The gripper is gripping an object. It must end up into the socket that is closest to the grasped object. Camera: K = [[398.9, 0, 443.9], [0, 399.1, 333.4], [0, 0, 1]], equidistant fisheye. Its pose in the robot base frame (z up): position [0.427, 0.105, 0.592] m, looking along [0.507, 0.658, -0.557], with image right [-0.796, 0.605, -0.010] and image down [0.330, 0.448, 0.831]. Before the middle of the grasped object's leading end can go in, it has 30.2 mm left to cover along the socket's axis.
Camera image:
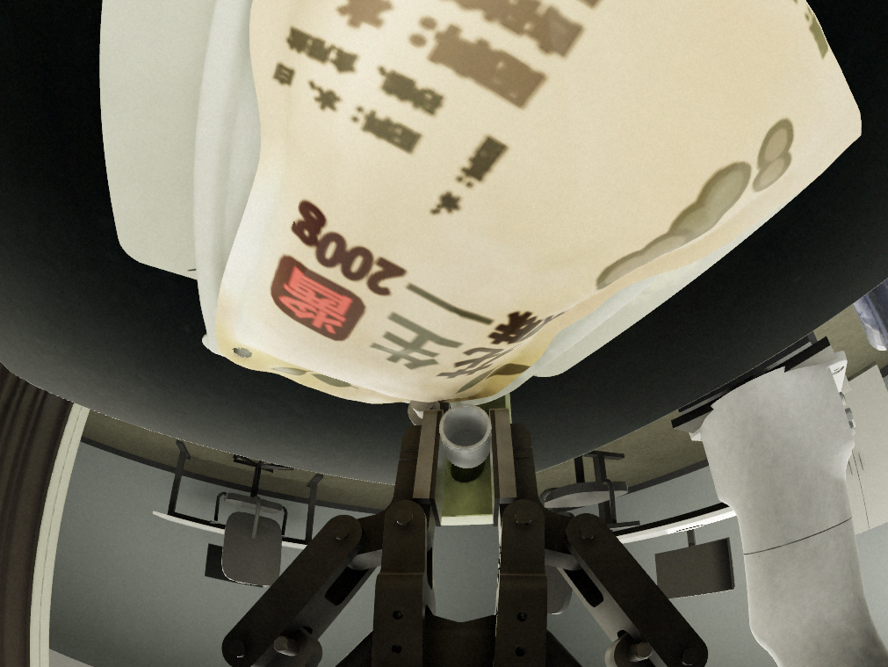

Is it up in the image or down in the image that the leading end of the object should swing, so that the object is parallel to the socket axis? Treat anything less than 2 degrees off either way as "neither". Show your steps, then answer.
Leading end at (467, 448)
10 mm back along its center line: (466, 437)
If it were straight, that would be at (462, 440)
The difference has a component of 2.8 px up in the image
At about 2.67 px/mm, that's 2.8 / 2.67 = 1.0 mm
Its tail end leans asin(1.0 / 10) = 6° that way, so its leading end points down in the image
Answer: up
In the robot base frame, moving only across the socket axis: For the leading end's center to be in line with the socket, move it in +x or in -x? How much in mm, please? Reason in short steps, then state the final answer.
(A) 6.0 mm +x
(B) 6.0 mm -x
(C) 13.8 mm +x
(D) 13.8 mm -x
Move right ≈ -6.6 mm, along [-0.91, 0.40, -0.01]
Move down in the image ≈ -2.8 mm, along [-0.01, 0.00, 1.00]
x: -6.6 × -0.91 + -2.8 × -0.01 = 6.0 mm
Answer: A
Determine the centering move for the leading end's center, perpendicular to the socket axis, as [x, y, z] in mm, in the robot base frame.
[6.0, -2.7, -2.7]
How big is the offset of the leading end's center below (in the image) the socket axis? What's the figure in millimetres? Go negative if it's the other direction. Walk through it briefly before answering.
Leading end at (467, 448), socket at (465, 463)
Gap along the axis ≈ 30.2 mm
Pushed straight in, it lands at (479, 467)
Its miss has a component of 6.0 px down in the image
Scale that way ≈ 2.14 px/mm
Offset = 6.0 / 2.14 = 2.8 mm
Answer: 2.8
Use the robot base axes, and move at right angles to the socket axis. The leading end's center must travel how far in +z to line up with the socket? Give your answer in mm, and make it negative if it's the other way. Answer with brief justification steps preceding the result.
Move right ≈ -6.6 mm, along [-0.91, 0.40, -0.01]
Move down in the image ≈ -2.8 mm, along [-0.01, 0.00, 1.00]
z: -6.6 × -0.01 + -2.8 × 1.0 = -2.7 mm
Answer: -2.7
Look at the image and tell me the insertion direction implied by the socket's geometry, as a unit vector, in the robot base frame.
[0.40, 0.91, 0.00]
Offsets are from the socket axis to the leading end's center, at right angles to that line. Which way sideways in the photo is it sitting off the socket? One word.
right
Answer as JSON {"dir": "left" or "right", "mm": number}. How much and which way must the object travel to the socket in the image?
{"dir": "left", "mm": 6.6}
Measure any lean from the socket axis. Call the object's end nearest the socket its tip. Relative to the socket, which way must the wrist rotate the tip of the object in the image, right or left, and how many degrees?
Right, 8 degrees
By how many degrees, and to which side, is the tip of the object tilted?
8° to the left
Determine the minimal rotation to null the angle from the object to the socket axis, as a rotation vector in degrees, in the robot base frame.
[-6, 2, 8]
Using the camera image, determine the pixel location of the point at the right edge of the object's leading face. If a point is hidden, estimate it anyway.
(490, 447)
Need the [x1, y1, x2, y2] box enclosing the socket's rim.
[445, 444, 485, 482]
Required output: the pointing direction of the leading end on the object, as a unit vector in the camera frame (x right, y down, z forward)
[0.09, 0.64, 0.76]
